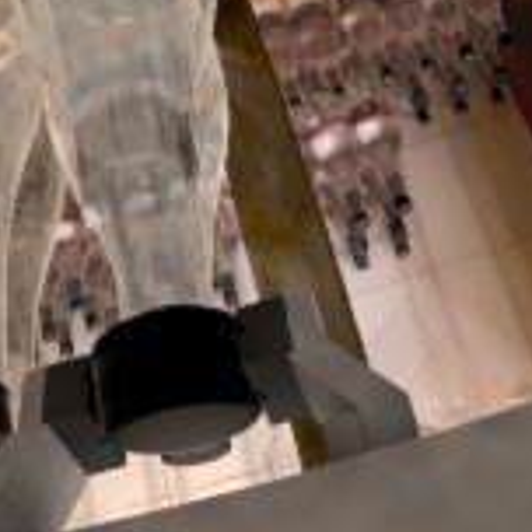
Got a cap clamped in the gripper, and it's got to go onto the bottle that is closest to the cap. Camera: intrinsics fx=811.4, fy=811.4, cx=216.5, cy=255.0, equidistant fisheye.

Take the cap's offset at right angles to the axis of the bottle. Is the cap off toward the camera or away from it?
away
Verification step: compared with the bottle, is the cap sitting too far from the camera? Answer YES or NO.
YES
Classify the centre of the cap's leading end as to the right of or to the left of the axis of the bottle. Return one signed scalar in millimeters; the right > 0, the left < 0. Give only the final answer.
0
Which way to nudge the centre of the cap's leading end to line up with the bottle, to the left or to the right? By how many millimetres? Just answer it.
0 mm
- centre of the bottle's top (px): [139, 187]
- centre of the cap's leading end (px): [168, 343]
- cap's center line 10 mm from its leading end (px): [177, 391]
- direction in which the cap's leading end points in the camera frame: [-0.19, -0.85, 0.50]
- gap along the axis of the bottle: 28 mm
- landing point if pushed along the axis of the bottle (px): [145, 219]
